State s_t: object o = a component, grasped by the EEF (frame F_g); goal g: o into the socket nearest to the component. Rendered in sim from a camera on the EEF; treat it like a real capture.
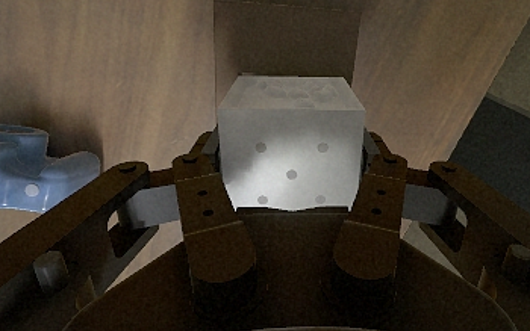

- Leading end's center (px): [291, 125]
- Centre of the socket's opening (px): [283, 120]
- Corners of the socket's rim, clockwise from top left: [237, 72], [332, 78], [323, 162], [237, 159]
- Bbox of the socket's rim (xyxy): [237, 72, 332, 162]
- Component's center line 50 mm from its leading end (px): [291, 171]
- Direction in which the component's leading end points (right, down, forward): [-0.05, -0.39, 0.92]
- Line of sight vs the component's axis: 21°
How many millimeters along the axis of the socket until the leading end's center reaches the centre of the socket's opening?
Hard to tell from this far: probably 13 to 34 mm. A closer look would settle it.
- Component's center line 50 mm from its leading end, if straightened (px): [293, 170]
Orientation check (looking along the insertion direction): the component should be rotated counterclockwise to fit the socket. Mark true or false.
False
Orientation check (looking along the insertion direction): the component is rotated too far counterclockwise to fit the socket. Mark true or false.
True
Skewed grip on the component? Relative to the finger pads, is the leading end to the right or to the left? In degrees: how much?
0°
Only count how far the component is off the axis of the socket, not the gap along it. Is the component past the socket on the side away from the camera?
No
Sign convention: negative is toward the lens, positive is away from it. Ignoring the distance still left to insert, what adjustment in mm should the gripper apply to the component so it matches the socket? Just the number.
4.7
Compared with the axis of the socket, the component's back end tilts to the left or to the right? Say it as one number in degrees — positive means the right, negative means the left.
-1
